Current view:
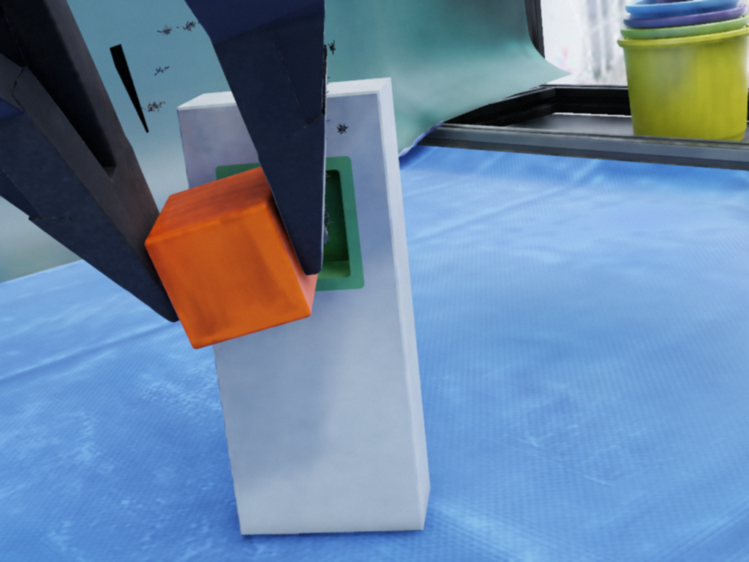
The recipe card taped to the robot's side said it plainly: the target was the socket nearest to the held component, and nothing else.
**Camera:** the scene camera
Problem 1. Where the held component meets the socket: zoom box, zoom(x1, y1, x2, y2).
zoom(140, 80, 420, 360)
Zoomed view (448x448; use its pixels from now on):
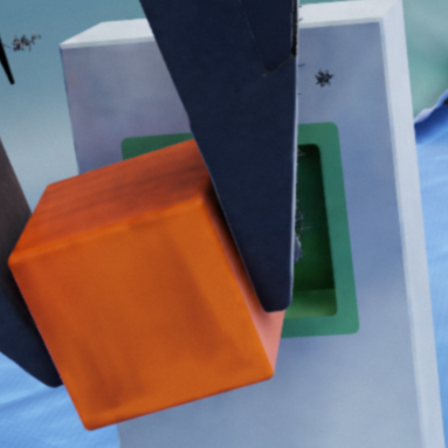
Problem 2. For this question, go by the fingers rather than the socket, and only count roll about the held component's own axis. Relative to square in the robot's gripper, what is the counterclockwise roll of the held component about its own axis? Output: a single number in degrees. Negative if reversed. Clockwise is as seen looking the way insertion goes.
+1
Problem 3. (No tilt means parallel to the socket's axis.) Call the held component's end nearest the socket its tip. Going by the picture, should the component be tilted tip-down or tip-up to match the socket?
tip-down
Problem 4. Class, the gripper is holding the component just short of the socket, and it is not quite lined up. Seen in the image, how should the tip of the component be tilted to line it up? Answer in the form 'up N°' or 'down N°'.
down 9°
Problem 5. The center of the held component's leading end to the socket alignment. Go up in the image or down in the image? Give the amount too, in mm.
Down, 6.4 mm
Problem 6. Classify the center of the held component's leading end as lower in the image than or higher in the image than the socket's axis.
Higher
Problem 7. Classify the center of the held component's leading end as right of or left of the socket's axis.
Left
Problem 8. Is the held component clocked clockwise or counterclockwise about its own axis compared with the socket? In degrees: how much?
Counterclockwise, 12°
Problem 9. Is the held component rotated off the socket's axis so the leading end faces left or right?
Left
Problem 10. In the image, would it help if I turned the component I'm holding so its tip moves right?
Yes
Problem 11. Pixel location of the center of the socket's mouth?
(241, 236)
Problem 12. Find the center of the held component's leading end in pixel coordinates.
(168, 239)
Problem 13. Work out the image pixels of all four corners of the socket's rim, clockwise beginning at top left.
(142, 156), (318, 143), (338, 315), (166, 326)
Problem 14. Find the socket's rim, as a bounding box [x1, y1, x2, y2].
[142, 143, 338, 326]
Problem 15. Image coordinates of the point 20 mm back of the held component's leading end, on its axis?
(147, 304)
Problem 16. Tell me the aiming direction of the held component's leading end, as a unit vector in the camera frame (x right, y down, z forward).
[0.03, -0.44, 0.90]
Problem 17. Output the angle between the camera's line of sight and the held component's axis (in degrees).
25°
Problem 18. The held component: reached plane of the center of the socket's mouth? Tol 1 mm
No
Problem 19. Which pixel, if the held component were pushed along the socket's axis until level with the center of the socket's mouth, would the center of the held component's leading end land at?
(212, 193)
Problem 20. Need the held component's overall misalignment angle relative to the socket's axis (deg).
10°
